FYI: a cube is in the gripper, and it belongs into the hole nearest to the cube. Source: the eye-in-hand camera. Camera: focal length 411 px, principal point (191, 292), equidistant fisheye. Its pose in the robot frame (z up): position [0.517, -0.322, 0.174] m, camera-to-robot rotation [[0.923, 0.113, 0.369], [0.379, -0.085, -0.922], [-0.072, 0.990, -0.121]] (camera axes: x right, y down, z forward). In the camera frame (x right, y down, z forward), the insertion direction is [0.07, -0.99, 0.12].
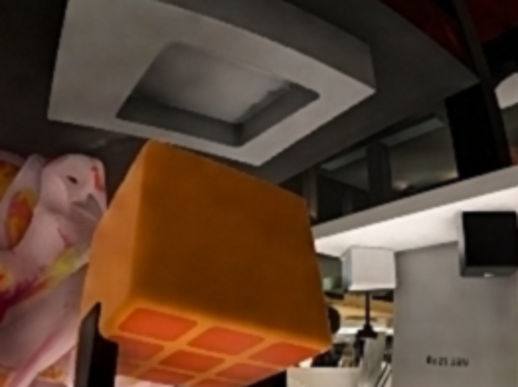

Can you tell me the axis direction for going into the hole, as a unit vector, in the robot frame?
[0.00, 0.00, -1.00]
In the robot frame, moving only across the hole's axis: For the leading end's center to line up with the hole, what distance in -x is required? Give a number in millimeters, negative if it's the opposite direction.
-1.4
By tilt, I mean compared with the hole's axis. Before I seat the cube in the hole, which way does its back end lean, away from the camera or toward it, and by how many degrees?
Toward the camera, by 23 degrees.
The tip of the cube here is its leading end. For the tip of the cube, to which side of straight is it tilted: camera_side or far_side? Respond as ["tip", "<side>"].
["tip", "far_side"]
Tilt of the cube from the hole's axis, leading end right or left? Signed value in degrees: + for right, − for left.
0
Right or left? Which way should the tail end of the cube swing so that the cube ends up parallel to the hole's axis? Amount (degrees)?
0°
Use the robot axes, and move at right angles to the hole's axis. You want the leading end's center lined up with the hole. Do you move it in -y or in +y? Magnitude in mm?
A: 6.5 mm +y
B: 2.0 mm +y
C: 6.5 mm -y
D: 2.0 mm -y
A
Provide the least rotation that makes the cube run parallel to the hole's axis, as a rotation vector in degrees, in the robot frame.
[22, 8, 0]
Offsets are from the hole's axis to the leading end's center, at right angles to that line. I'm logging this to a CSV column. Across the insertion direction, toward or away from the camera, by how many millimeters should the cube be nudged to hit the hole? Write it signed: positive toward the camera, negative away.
5.5
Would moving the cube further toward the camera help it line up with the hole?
Yes
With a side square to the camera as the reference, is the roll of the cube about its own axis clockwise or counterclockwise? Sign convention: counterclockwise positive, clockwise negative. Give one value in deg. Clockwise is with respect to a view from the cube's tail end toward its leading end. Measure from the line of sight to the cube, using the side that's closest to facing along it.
-21
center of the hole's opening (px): (210, 103)
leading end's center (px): (192, 212)
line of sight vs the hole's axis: 57°
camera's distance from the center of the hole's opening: 16.1 cm
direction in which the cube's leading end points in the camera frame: [0.06, -0.86, 0.50]
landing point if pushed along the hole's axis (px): (200, 110)
